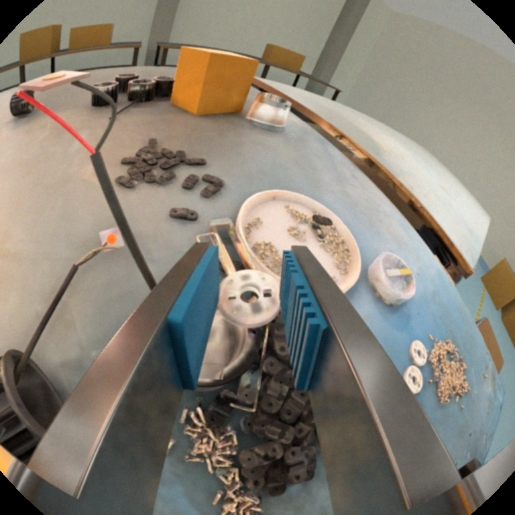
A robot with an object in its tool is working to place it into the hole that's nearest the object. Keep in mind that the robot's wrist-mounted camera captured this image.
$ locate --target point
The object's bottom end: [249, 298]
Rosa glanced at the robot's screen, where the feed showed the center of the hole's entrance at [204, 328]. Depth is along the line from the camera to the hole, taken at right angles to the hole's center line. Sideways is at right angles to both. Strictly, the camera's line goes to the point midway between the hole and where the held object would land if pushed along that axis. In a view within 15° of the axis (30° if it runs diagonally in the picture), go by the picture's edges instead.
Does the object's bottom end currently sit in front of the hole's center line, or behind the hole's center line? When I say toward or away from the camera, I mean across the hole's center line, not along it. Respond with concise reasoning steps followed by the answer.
Lower end at [249, 298], hole at [204, 328]
Gap along the axis ≈ 16.7 mm
Pushed straight in, it lands at [239, 314]
Its miss has a component of 27.6 px away from the viewer
Scale that way ≈ 2.06 px/mm
Offset = 27.6 / 2.06 = 13.4 mm
So: behind
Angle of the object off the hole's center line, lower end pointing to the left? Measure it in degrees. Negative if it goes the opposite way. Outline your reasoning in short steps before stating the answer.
Lower end at [249, 298]
10 mm back along its center line: [249, 283]
If it were straight, that would be at [257, 286]
The difference has a component of 7.7 px to the left
At about 2.78 px/mm, that's 7.7 / 2.78 = 2.8 mm
Its top leans asin(2.8 / 10) = 16° that way, so its lower end points to the right
So: -16
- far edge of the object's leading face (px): [259, 274]
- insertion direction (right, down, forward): [-0.30, 0.59, 0.75]
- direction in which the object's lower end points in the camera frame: [-0.04, 0.68, 0.74]
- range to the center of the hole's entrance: 10.0 cm
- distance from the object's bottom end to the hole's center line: 17.3 mm
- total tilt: 16°
